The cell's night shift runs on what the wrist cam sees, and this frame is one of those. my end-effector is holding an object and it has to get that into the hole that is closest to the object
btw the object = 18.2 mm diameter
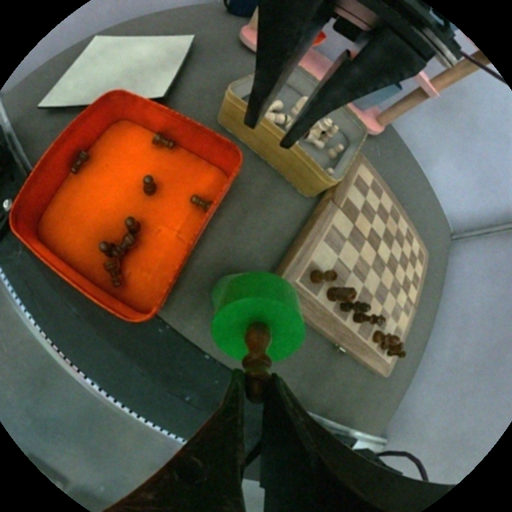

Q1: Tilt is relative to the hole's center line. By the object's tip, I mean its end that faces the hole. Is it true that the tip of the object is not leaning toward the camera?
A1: Yes

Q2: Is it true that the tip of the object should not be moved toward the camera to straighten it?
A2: No

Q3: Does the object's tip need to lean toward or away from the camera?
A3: It needs to lean toward the camera.

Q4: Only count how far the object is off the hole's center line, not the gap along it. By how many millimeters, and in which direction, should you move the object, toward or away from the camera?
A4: 9.7 mm away from the camera

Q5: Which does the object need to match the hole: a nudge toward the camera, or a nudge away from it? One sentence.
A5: It needs a nudge away from the camera.

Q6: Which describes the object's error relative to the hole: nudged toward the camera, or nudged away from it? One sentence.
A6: It's nudged toward the camera.
